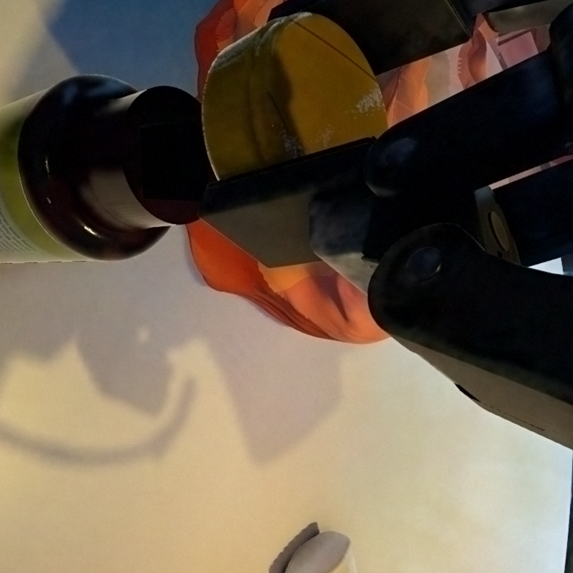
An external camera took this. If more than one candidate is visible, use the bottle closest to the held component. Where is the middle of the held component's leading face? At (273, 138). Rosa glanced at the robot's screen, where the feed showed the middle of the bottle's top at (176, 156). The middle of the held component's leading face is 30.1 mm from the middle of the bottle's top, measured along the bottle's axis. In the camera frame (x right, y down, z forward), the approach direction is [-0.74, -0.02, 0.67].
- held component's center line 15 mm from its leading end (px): (332, 118)
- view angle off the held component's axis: 51 deg
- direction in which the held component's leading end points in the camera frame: [-0.72, 0.08, 0.69]
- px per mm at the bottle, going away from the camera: 3.1
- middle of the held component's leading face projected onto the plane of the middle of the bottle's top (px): (178, 157)
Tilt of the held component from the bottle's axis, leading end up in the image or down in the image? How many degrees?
down, 6 deg
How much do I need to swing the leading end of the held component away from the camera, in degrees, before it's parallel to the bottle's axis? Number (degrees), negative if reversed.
0
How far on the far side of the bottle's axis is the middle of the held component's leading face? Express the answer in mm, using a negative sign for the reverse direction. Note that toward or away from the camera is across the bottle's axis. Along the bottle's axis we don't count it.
0.5
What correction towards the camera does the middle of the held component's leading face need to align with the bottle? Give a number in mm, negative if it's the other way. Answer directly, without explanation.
0.5
